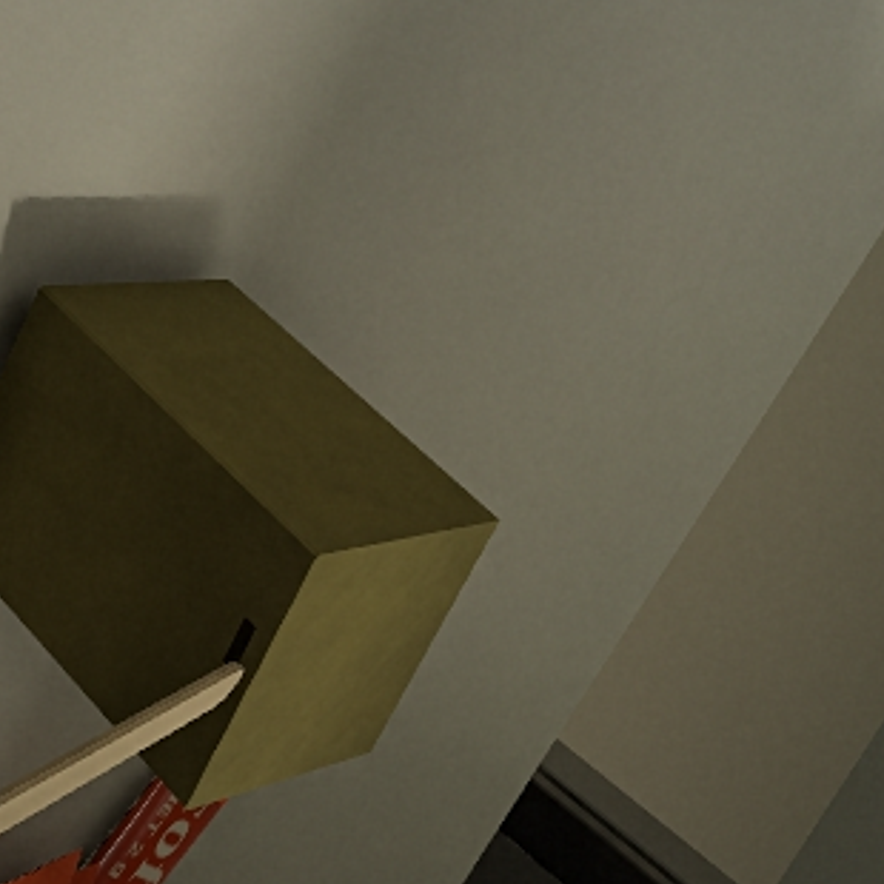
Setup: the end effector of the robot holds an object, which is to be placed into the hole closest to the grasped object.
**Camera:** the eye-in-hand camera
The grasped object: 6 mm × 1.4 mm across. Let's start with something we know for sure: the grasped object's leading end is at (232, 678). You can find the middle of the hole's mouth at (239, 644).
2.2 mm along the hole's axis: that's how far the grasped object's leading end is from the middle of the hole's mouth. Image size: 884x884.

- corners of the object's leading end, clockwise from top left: (240, 658), (249, 666), (225, 699), (216, 691)
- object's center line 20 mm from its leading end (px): (152, 724)
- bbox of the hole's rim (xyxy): [222, 615, 256, 672]
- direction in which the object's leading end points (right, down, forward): [0.40, -0.02, 0.92]
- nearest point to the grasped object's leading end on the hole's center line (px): (226, 647)
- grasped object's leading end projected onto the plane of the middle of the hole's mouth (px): (245, 675)
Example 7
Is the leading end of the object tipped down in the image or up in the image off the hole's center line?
up
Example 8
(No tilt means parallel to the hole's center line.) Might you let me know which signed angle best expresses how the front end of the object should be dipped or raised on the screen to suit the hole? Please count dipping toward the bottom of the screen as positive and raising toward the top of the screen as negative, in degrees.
+7.1°
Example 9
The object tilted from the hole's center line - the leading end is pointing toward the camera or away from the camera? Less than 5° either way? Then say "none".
away
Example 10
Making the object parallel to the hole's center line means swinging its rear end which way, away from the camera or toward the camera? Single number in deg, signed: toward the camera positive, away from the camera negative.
-16.0
